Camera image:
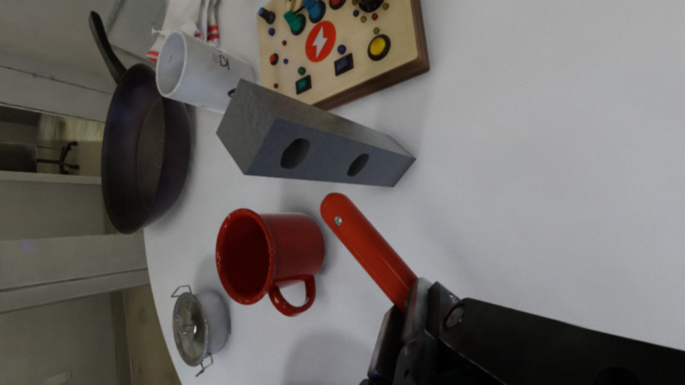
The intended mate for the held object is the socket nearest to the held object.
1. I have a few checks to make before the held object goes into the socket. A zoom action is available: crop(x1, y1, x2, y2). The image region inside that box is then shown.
crop(280, 80, 490, 290)
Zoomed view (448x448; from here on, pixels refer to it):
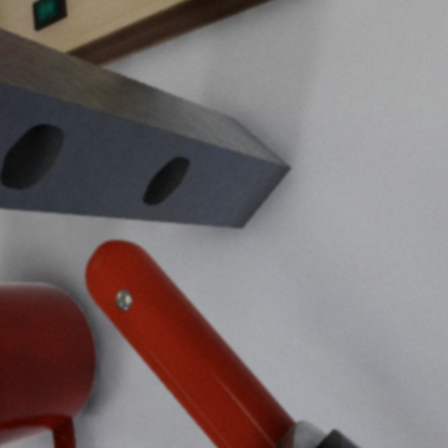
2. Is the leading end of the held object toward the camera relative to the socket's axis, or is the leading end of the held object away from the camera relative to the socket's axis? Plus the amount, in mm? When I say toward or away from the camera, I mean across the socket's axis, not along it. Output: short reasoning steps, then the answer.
Leading end at (98, 251), socket at (32, 157)
Gap along the axis ≈ 26.2 mm
Pushed straight in, it lands at (44, 186)
Its miss has a component of 29.6 px away from the camera
Scale that way ≈ 2.37 px/mm
Offset = 29.6 / 2.37 = 12.5 mm
Answer: away, 12.5 mm
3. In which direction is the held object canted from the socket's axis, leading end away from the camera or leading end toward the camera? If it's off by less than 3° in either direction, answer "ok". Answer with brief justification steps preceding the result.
If it were straight, the held object would be seen about 61° from end-on
It's seen about 61° from end-on
Its tail end leans 61 - 61 = 0°
Answer: ok
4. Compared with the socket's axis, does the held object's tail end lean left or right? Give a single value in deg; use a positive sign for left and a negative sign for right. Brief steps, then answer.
Leading end at (98, 251)
50 mm back along its center line: (231, 404)
If it were straight, that would be at (229, 407)
The difference has a component of 3.9 px right
At about 4.67 px/mm, that's 3.9 / 4.67 = 0.8 mm
Its tail end leans asin(0.8 / 50) = 1° that way, so its leading end points left
Answer: -1
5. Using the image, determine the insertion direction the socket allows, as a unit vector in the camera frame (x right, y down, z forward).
[-0.59, -0.66, 0.46]
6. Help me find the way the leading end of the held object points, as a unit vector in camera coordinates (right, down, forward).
[-0.60, -0.65, 0.47]
